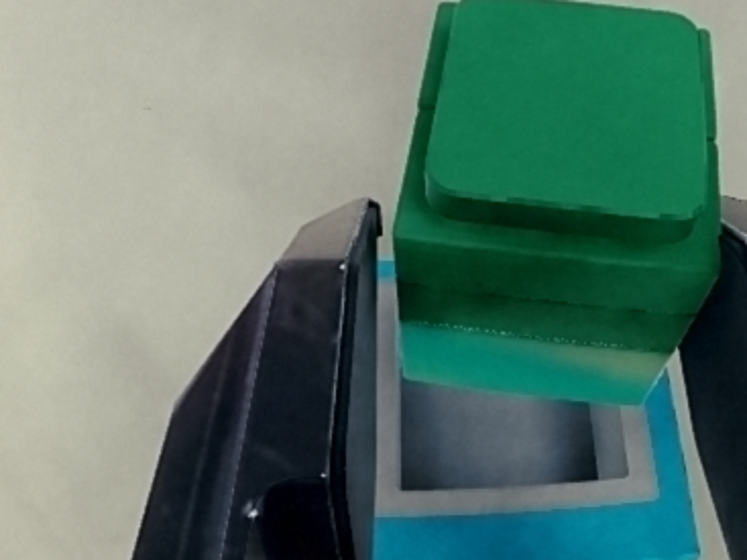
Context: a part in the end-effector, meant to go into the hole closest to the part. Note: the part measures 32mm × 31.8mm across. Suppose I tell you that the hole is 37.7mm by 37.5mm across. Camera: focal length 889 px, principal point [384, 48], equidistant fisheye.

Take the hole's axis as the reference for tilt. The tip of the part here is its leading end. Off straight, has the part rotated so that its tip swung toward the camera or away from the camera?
Away from the camera

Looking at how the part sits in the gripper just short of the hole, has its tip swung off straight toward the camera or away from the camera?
Its tip has swung 6.8° away from the camera.

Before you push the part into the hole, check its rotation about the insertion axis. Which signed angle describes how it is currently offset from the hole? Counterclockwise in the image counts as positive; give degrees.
-10.8°

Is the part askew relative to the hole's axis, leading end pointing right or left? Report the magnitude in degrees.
1.2 deg left

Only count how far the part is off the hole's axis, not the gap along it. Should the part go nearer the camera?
No

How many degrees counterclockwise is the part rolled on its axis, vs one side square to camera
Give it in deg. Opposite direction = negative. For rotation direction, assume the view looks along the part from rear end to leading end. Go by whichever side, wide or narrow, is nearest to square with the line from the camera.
+5.0
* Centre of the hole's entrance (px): [506, 385]
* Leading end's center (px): [536, 288]
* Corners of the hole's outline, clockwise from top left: [395, 297], [600, 288], [630, 477], [395, 491]
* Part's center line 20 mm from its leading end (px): [551, 215]
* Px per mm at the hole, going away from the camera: 5.2
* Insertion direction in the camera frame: [0.05, 0.75, 0.66]
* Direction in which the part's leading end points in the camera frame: [0.05, 0.66, 0.75]
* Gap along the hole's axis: 33.4 mm
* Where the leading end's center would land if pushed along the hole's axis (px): [518, 395]
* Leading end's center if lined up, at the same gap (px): [521, 277]
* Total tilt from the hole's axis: 6.9 deg
